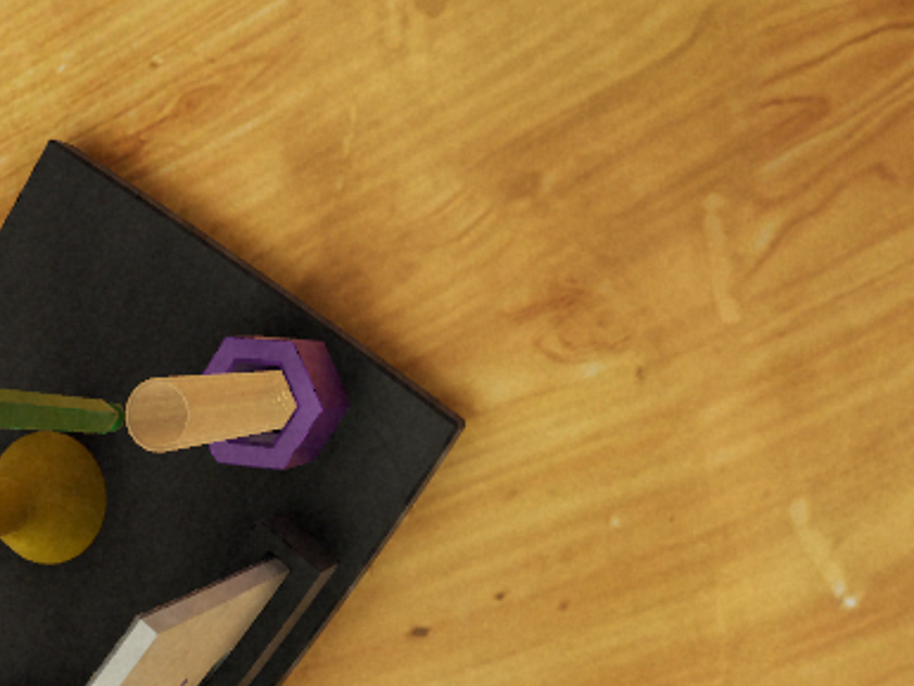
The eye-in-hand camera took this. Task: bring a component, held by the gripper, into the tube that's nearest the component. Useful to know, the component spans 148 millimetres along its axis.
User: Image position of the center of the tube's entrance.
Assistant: (158, 415)
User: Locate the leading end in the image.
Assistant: (115, 417)
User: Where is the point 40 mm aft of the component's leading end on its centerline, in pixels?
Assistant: (18, 409)
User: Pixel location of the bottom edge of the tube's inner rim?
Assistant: (161, 446)
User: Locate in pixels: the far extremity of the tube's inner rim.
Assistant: (130, 418)
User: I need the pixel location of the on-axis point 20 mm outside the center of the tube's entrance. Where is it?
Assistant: (111, 420)
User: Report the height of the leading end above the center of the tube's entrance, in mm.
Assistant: 14.5 mm
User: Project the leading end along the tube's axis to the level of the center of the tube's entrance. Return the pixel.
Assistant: (149, 413)
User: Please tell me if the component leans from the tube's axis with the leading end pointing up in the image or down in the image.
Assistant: Down
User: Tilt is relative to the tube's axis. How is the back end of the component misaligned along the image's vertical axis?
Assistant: Tilted up
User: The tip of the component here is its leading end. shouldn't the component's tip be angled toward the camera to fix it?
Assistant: yes
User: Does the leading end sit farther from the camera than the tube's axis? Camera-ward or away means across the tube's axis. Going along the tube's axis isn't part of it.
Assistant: Yes
